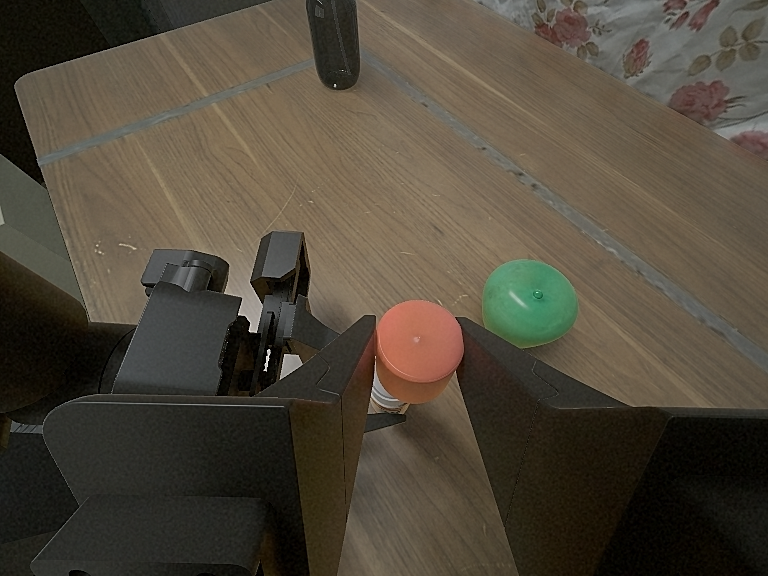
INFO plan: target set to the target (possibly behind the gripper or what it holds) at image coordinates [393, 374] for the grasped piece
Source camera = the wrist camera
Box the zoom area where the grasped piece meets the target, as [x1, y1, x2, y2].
[330, 300, 500, 470]
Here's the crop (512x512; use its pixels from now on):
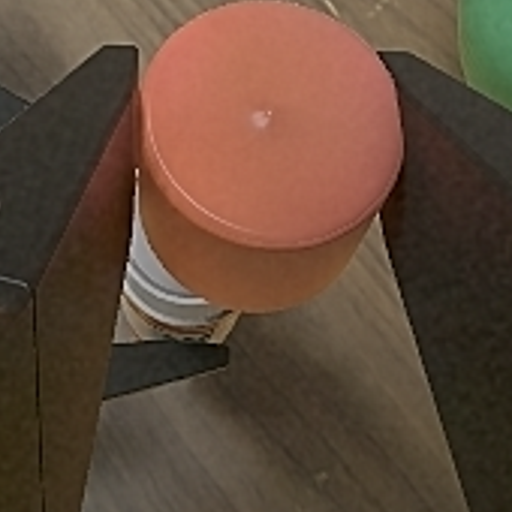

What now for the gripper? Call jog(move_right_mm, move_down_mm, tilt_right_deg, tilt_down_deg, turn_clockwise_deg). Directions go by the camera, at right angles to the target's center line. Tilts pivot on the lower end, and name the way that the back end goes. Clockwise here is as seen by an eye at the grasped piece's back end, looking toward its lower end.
jog(-5.9, -4.5, 0, 6, 0)

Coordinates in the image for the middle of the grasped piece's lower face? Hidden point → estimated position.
(250, 195)

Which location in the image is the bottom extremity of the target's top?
(192, 305)

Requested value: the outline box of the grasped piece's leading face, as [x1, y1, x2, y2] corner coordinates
[137, 92, 363, 313]

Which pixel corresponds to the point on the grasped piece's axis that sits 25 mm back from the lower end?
(271, 110)

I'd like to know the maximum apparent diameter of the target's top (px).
159 px

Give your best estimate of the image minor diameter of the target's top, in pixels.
154 px

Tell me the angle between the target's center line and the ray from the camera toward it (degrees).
12.0°

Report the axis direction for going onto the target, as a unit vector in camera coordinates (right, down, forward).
[-0.01, 0.46, 0.89]

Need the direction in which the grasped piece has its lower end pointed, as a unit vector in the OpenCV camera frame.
[-0.01, 0.54, 0.84]

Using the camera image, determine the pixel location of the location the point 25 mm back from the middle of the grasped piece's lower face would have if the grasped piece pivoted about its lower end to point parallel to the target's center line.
(273, 134)

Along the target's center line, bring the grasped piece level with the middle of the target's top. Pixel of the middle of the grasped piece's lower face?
(229, 252)

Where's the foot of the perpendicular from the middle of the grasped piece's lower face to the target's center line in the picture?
(201, 159)
